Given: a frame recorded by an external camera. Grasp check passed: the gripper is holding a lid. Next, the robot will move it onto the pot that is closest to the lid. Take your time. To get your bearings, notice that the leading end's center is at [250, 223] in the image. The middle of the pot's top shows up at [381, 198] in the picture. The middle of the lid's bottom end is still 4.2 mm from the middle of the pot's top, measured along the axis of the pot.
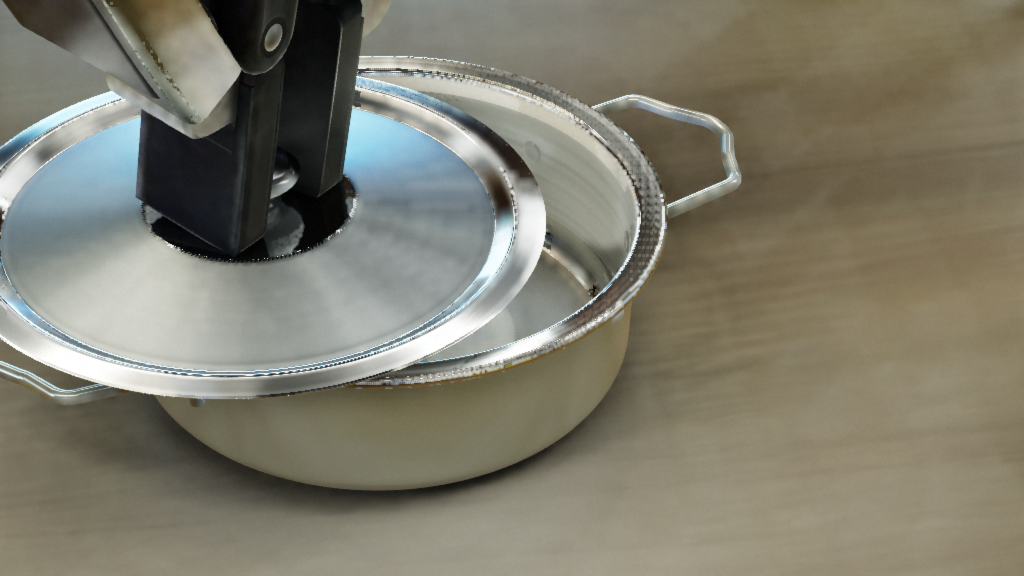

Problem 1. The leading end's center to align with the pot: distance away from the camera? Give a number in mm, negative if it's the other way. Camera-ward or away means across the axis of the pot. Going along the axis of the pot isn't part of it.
12.2
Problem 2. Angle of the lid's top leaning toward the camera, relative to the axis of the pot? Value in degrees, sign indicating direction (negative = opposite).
-1
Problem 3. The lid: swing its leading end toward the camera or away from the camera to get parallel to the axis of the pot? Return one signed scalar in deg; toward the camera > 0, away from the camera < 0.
-1
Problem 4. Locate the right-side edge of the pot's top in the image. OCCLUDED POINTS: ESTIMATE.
[666, 188]
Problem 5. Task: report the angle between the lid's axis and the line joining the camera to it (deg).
56°
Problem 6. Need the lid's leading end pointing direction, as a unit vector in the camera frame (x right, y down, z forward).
[-0.03, 0.81, 0.58]
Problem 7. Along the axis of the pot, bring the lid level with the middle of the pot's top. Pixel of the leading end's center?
[252, 244]
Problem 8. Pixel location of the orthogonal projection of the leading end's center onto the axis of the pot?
[380, 178]
